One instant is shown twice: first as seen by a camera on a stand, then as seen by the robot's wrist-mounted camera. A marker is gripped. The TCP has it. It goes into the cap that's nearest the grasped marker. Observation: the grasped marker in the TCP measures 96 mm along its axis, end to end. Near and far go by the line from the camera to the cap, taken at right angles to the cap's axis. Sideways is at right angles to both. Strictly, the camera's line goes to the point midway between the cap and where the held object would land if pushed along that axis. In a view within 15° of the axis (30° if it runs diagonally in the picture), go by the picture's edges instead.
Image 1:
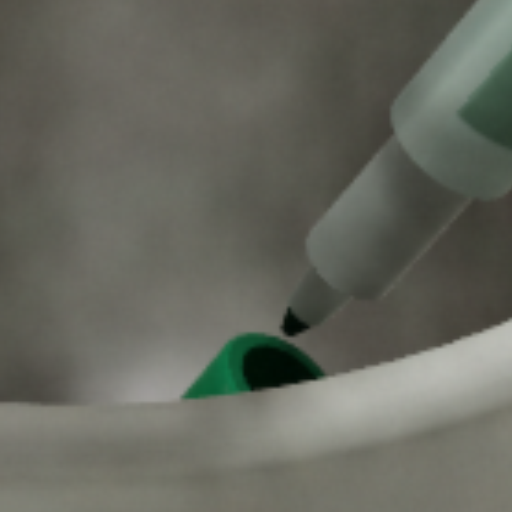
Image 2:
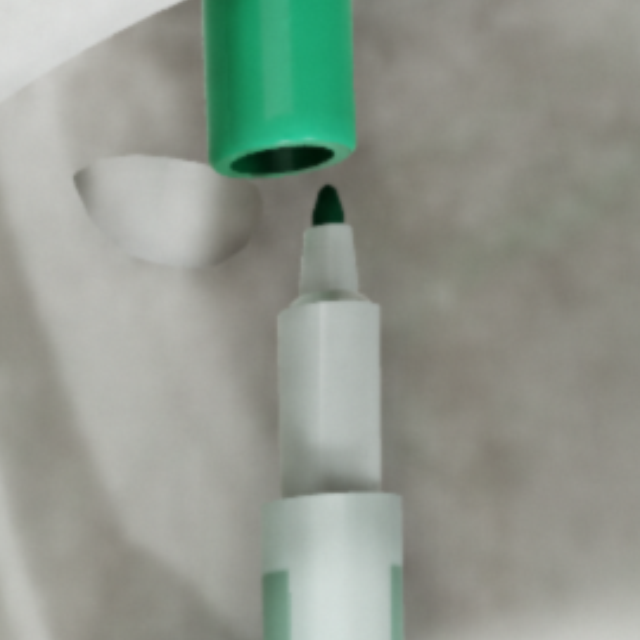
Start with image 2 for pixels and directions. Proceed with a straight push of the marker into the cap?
No. Shift the marker 3.1 mm to the left. Then slide it straight in.
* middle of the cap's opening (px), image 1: [283, 383]
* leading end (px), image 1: [285, 333]
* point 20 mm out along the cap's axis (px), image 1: [439, 207]
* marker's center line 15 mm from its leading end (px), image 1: [398, 205]
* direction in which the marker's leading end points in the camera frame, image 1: [-0.45, 0.62, 0.64]
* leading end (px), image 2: [327, 184]
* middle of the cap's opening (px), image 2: [281, 160]
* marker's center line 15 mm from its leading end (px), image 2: [329, 407]
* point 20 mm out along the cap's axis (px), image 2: [292, 455]
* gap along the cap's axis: 2.1 mm
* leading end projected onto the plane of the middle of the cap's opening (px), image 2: [326, 153]
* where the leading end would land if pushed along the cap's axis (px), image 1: [270, 350]
